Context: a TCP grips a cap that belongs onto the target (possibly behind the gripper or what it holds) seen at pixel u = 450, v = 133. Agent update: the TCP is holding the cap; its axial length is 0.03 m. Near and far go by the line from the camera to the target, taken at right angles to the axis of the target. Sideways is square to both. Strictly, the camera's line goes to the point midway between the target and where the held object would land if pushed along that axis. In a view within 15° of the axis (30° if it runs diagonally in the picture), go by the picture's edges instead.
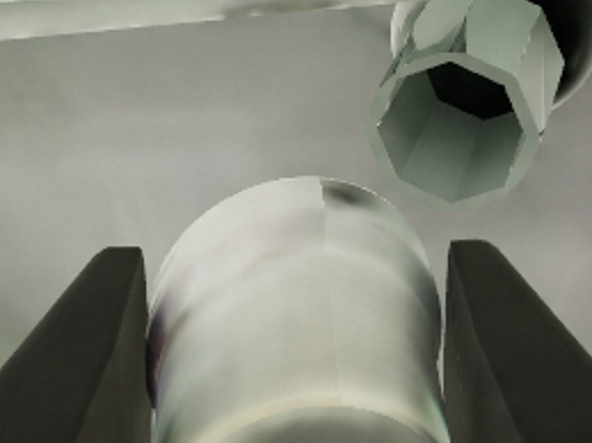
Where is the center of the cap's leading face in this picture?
(289, 301)

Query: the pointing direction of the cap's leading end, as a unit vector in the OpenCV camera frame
[-0.03, -0.22, 0.97]

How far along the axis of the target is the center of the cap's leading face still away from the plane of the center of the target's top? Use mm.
37.0 mm

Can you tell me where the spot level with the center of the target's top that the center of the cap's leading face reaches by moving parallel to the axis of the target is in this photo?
(389, 128)

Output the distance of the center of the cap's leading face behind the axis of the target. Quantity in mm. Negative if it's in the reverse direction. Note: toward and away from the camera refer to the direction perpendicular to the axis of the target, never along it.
2.5

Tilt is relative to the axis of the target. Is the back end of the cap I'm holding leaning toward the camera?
Yes.

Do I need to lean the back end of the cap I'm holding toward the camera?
No.

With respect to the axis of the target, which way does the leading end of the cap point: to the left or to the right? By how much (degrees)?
Left, 16°

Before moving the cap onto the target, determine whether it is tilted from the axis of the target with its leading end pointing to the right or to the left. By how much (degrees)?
Left, 16°

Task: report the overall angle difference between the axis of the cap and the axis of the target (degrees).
17°
